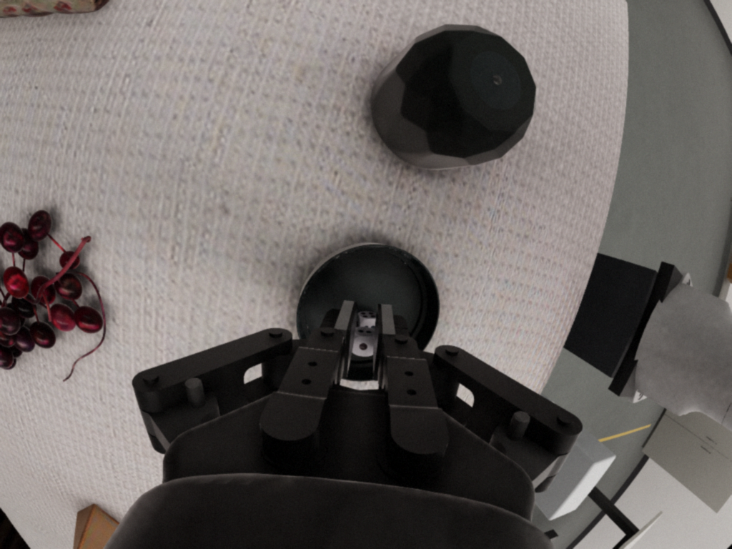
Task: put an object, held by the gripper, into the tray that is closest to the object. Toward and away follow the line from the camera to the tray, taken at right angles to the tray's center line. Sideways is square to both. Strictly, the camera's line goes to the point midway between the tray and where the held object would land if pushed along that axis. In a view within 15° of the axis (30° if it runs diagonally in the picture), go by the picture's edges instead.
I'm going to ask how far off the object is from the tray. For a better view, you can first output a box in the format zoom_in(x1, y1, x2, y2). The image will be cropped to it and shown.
zoom_in(170, 210, 490, 530)
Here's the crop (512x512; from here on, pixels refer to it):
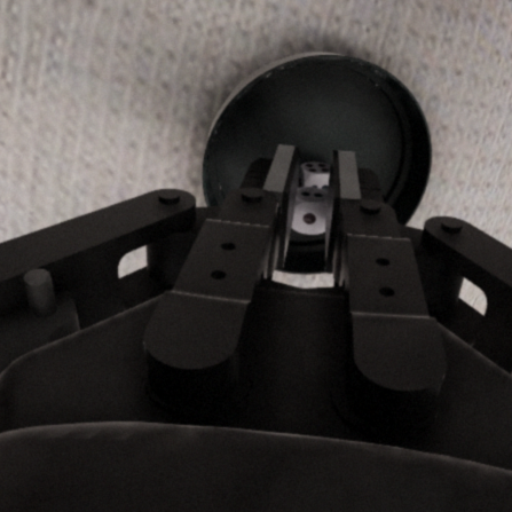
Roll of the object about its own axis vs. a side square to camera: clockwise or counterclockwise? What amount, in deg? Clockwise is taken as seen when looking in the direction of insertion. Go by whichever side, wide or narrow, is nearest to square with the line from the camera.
0°
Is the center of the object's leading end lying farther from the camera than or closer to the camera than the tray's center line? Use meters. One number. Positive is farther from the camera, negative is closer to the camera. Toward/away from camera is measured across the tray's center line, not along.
0.0037
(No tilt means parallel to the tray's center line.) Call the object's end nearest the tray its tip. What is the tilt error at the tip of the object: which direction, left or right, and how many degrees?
Right, 15°
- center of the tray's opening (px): (323, 174)
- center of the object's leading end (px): (311, 202)
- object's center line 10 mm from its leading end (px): (309, 216)
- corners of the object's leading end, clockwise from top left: (295, 184), (330, 188), (326, 219), (292, 215)
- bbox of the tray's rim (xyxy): [207, 58, 428, 271]
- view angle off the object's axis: 27°
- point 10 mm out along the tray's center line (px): (331, 186)
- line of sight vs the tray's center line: 27°
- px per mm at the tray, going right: 3.0
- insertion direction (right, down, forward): [-0.24, -0.26, 0.94]
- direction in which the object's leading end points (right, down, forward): [0.04, -0.28, 0.96]
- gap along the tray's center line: 0.0057 m
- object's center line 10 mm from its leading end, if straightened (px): (318, 215)
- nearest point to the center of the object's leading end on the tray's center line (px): (328, 180)
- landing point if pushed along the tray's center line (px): (307, 195)
